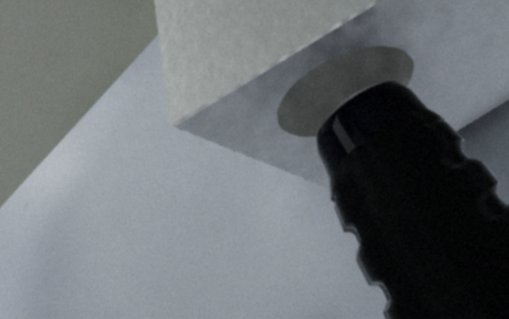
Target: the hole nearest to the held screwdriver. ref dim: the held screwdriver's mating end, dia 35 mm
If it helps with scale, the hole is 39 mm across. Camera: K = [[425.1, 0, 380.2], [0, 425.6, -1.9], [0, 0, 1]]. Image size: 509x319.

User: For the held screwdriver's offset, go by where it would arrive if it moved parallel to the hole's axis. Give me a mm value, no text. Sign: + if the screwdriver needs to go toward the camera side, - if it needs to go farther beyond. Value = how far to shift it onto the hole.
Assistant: -3.5

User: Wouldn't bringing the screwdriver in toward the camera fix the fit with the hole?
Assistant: No

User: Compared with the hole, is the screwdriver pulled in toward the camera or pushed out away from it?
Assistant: Pulled in

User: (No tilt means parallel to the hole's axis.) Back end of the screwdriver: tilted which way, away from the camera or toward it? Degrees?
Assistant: Away from the camera, 7°

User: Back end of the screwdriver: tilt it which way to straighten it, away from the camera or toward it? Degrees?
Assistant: Toward the camera, 7°

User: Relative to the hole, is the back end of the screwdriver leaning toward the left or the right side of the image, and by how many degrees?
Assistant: Toward the right side, 8 degrees

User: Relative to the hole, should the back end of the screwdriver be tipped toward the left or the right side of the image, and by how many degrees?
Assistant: Toward the left side, 8 degrees

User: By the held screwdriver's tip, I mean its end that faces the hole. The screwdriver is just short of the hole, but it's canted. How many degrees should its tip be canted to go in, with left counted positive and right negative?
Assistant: -8°
